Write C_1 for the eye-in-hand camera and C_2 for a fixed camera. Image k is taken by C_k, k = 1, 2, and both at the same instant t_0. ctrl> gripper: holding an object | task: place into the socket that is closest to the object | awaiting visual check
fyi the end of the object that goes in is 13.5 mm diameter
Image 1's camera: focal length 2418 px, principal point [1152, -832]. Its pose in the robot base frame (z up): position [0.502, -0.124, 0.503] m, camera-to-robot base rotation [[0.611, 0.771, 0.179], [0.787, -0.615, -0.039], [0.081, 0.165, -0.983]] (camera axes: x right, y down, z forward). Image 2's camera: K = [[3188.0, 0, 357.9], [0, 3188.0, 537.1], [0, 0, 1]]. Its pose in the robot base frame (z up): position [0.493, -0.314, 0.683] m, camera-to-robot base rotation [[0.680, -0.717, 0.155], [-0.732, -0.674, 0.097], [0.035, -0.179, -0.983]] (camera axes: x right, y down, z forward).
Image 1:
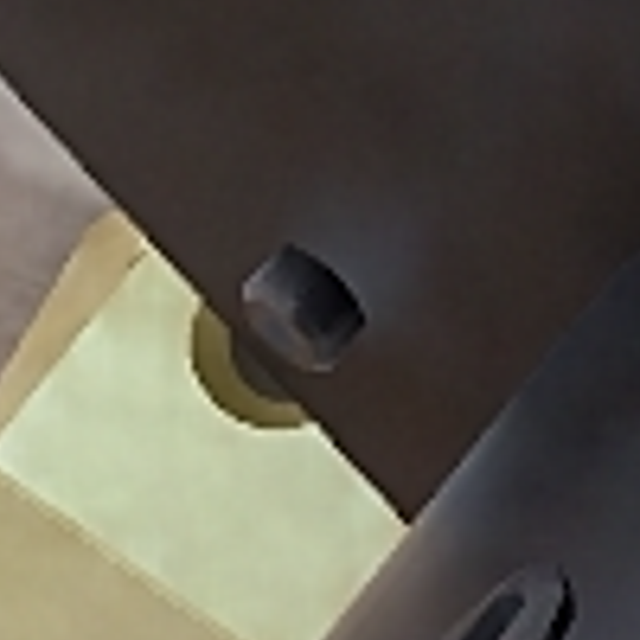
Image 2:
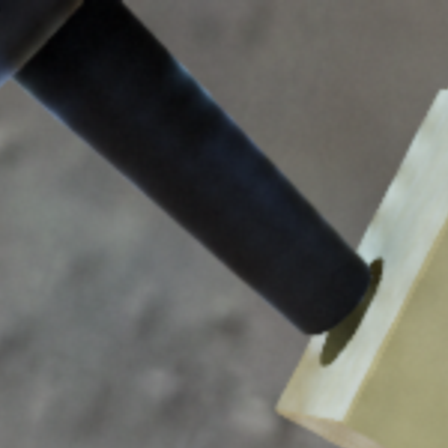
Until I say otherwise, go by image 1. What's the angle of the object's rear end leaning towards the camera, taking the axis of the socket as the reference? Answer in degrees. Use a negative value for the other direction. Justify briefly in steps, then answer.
Leading end at [288, 333]
10 mm back along its center line: [342, 305]
If it were straight, that would be at [336, 268]
The difference has a component of 21.8 px towards the camera
At about 10.51 px/mm, that's 21.8 / 10.51 = 2.1 mm
Its rear end leans asin(2.1 / 10) = 12° that way, so its leading end points away from the camera
=> +12

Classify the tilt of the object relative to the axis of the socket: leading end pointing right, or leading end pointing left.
Left
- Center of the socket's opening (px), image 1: [274, 345]
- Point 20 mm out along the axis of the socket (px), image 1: [372, 215]
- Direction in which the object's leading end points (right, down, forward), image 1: [-0.67, 0.50, 0.55]
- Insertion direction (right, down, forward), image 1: [-0.56, 0.74, 0.38]
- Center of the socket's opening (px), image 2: [351, 312]
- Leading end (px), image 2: [339, 302]
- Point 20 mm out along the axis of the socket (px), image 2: [210, 234]
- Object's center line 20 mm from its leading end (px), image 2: [228, 195]
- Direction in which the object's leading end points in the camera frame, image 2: [0.66, 0.61, 0.44]
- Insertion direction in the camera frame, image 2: [0.86, 0.45, 0.25]
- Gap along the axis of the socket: 1.9 mm
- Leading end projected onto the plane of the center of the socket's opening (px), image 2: [352, 309]
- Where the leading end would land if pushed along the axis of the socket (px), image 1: [279, 345]
